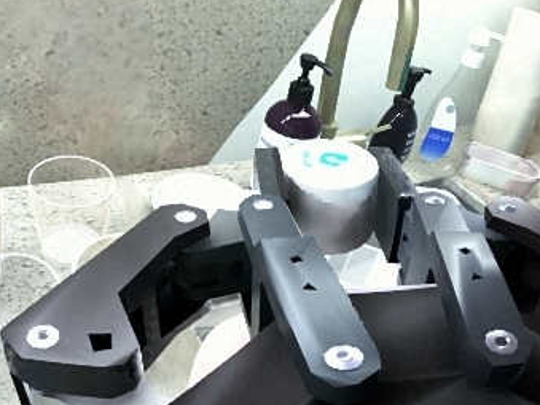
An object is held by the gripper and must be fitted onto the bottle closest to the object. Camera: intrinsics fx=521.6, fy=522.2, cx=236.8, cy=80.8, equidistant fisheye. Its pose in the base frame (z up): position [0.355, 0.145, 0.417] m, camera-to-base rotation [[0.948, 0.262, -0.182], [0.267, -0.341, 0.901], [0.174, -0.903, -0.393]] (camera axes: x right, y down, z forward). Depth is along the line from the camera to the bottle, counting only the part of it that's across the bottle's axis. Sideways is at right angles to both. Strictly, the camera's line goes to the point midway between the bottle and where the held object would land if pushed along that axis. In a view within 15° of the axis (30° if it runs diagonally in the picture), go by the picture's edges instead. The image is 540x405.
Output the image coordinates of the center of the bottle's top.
(361, 266)

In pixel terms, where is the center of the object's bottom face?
(322, 223)

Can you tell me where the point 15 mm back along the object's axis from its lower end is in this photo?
(327, 184)

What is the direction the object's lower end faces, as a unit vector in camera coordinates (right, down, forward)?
[-0.02, 0.93, 0.36]

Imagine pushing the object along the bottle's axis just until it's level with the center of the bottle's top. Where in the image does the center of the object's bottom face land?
(311, 256)

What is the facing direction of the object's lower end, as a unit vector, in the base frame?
[0.16, 0.00, -0.99]

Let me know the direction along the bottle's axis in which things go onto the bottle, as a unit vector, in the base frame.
[0.00, 0.00, -1.00]

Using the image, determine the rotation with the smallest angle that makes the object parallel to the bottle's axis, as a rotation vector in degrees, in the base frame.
[0, 9, 0]

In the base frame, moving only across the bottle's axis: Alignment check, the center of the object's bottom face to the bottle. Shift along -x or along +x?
+x

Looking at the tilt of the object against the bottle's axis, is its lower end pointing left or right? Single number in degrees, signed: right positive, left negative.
9.3

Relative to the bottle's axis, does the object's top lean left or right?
Left
